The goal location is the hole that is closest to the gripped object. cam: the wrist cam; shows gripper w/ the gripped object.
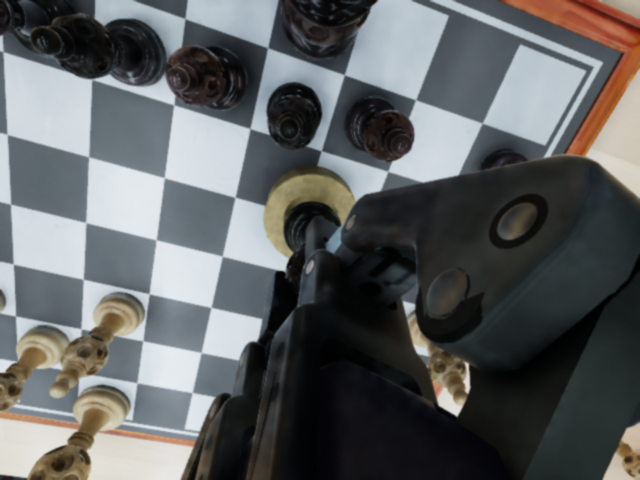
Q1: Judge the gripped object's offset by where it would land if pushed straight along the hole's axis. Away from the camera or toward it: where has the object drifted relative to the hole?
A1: Toward it
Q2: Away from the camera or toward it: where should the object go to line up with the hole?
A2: Away from it
